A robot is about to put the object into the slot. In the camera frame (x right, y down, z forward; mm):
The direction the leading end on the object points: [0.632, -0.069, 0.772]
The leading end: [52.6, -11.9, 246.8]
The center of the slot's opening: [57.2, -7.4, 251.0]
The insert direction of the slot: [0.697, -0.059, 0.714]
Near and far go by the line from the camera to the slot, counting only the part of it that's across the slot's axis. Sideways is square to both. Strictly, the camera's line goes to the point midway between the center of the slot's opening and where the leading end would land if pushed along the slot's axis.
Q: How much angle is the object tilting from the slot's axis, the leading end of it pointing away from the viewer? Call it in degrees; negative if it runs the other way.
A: 5.0
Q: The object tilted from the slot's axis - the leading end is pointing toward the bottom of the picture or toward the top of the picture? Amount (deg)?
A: 0.7 degrees up
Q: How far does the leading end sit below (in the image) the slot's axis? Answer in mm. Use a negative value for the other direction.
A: -5
